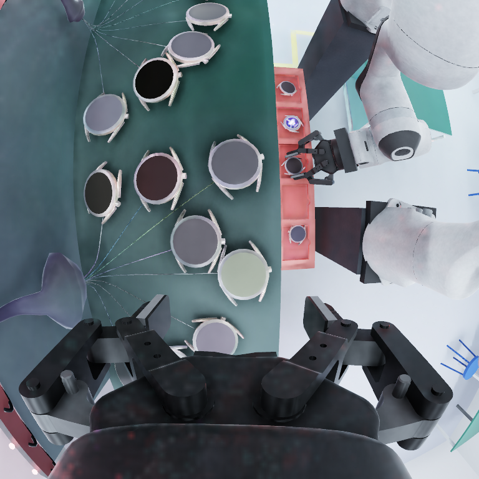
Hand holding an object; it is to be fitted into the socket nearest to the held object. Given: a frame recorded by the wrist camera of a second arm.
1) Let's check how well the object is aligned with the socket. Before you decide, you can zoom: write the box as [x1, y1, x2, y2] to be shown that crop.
[260, 110, 360, 210]
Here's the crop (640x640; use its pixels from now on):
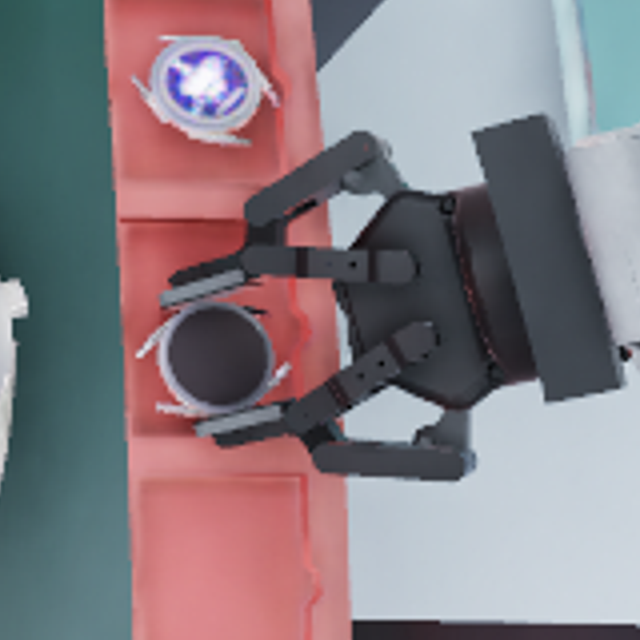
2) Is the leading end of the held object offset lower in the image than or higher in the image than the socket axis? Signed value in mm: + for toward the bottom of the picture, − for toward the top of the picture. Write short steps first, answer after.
Leading end at (212, 361), socket at (213, 325)
Gap along the axis ≈ 3.1 mm
Pushed straight in, it lands at (211, 362)
Its miss has a component of 37.2 px toward the bottom of the picture
Scale that way ≈ 2.41 px/mm
Offset = 37.2 / 2.41 = 15.4 mm
Answer: 15.4
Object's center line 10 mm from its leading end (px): (217, 356)
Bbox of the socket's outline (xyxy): [107, 215, 315, 437]
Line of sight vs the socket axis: 18°
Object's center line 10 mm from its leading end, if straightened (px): (219, 357)
